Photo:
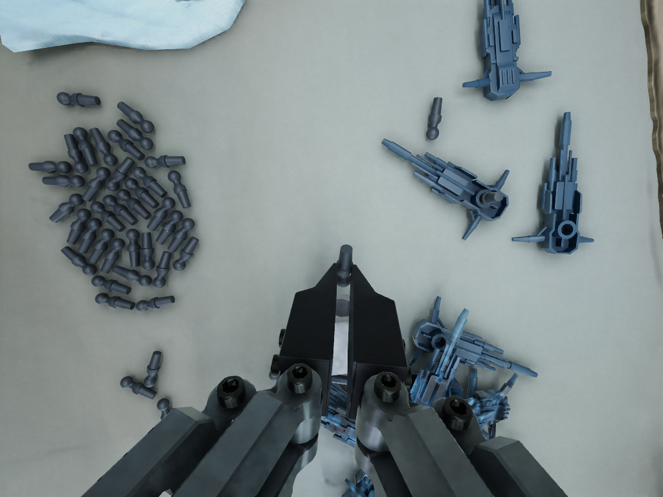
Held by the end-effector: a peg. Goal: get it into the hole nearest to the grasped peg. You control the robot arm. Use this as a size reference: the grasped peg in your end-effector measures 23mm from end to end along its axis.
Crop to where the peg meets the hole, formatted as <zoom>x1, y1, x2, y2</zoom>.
<zoom>280, 210, 420, 350</zoom>
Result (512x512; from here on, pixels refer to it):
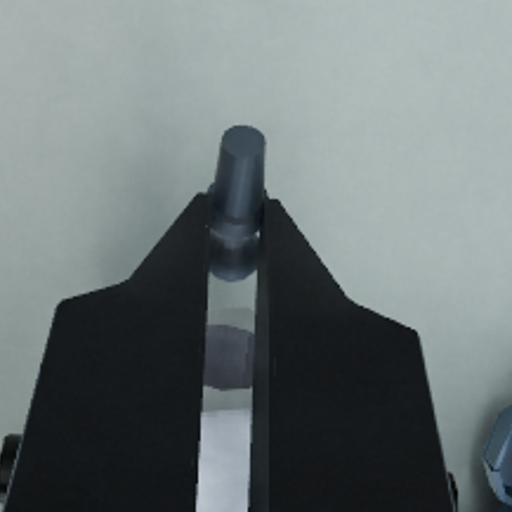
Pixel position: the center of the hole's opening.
x=223, y=356
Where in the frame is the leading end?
x=229, y=269
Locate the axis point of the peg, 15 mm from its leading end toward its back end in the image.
x=238, y=190
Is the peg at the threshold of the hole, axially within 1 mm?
No
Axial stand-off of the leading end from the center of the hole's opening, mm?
12.4 mm
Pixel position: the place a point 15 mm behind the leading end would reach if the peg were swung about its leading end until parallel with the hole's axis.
x=242, y=161
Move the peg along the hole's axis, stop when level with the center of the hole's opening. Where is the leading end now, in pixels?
x=219, y=351
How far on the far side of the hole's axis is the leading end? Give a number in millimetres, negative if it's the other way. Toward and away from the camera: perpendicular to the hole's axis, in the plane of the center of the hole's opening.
0.8
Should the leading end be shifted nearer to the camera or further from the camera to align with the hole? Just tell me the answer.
Nearer
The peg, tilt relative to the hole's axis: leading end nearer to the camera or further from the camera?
Further
